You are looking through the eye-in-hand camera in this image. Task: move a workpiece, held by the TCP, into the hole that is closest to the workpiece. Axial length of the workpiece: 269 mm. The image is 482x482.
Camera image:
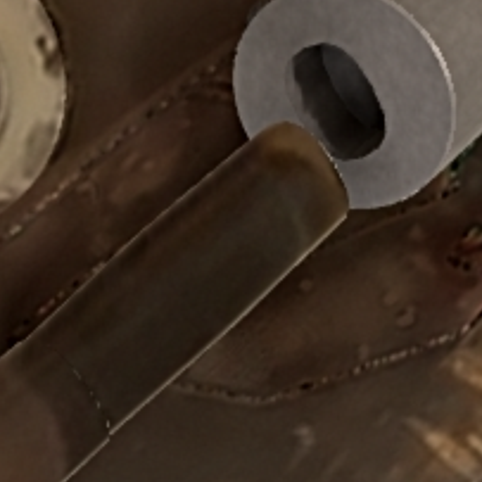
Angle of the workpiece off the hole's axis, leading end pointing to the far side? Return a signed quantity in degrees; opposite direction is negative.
-4.5
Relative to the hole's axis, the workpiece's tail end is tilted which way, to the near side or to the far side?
Far side
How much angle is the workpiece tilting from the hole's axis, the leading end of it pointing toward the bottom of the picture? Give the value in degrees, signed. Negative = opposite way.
-0.5
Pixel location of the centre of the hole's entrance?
(333, 103)
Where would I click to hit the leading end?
(313, 165)
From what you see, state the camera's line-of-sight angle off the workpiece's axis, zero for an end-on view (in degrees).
49.1°
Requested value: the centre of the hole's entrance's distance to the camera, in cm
20.8 cm
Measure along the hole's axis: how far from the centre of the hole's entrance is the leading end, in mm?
11.5 mm
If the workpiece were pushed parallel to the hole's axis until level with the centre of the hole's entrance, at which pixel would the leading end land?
(350, 133)
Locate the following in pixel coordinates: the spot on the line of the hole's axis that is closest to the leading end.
(296, 135)
